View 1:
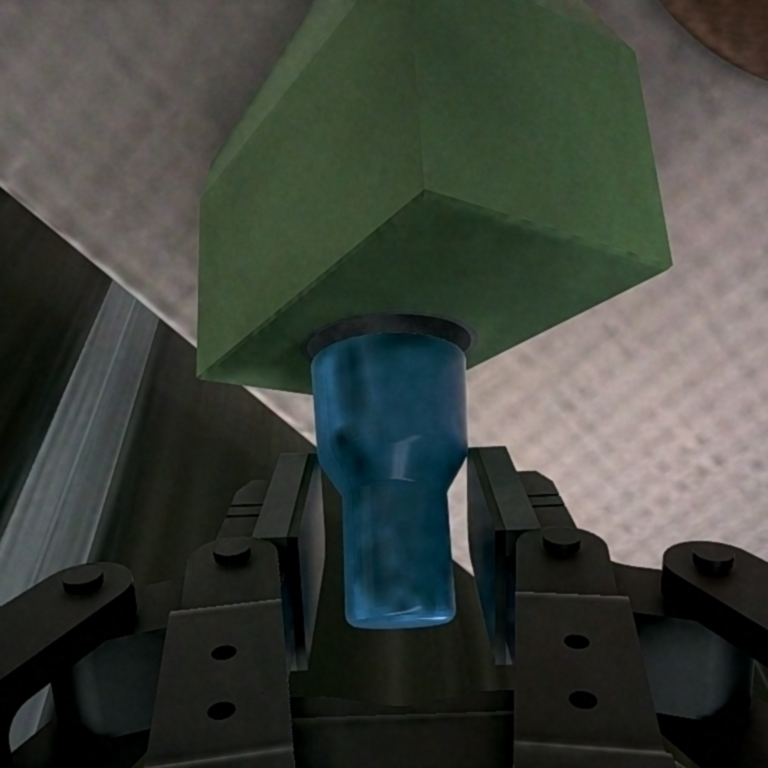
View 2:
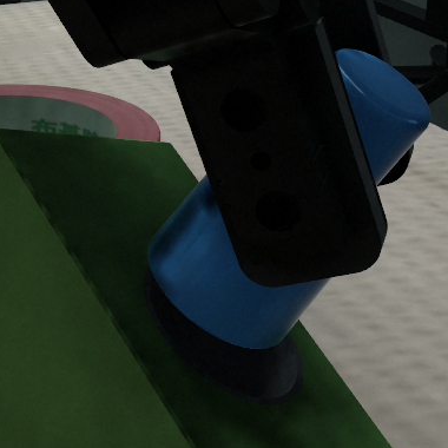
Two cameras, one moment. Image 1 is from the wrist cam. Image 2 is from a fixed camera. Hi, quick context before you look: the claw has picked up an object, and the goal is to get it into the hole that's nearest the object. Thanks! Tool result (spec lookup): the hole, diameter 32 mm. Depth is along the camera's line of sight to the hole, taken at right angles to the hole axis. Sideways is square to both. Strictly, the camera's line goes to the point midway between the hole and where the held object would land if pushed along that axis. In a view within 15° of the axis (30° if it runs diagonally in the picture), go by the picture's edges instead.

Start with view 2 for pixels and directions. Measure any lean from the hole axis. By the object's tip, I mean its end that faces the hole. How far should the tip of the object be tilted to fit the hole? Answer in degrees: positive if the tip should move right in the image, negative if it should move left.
-2°

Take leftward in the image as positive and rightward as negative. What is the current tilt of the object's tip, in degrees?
-2°

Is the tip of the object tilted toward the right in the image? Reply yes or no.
yes

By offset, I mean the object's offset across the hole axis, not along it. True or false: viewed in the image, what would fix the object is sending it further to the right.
True
